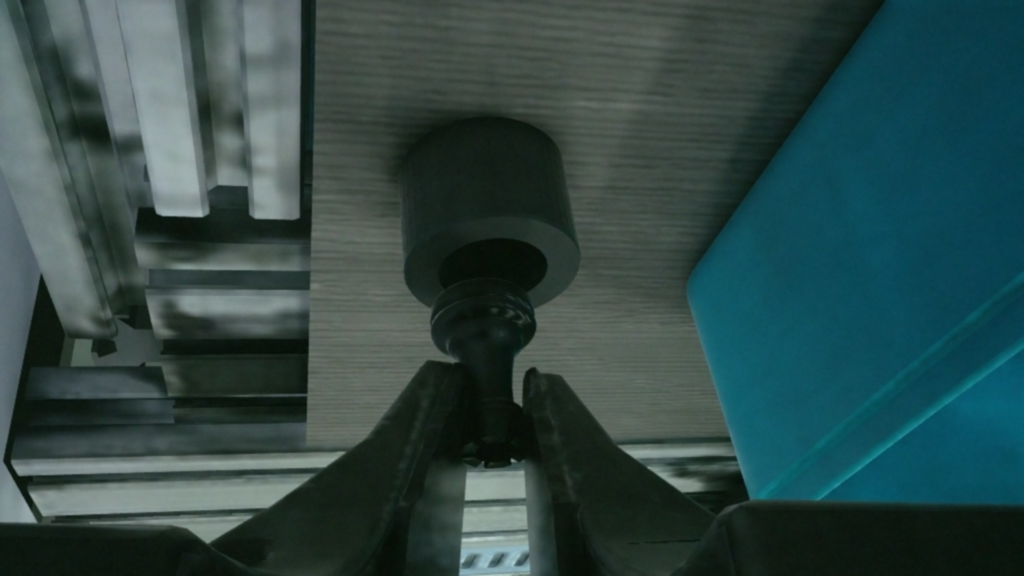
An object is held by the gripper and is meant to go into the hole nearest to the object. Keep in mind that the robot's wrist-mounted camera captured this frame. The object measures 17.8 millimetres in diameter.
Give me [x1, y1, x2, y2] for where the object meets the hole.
[270, 170, 660, 560]
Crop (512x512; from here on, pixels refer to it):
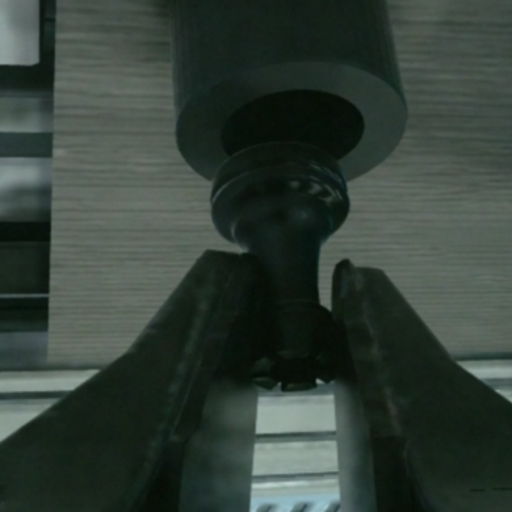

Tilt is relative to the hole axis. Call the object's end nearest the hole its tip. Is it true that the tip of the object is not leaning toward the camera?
Yes

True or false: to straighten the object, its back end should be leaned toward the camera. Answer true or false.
false

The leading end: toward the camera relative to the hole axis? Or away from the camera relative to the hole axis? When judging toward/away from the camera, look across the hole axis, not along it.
Toward

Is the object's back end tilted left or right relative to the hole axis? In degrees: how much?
0°

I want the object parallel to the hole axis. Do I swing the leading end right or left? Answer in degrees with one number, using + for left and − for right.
0
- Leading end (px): (277,180)
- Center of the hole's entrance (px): (293,133)
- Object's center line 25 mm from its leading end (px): (295,354)
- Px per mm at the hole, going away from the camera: 4.3
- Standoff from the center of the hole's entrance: 0.8 cm
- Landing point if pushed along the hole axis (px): (271,132)
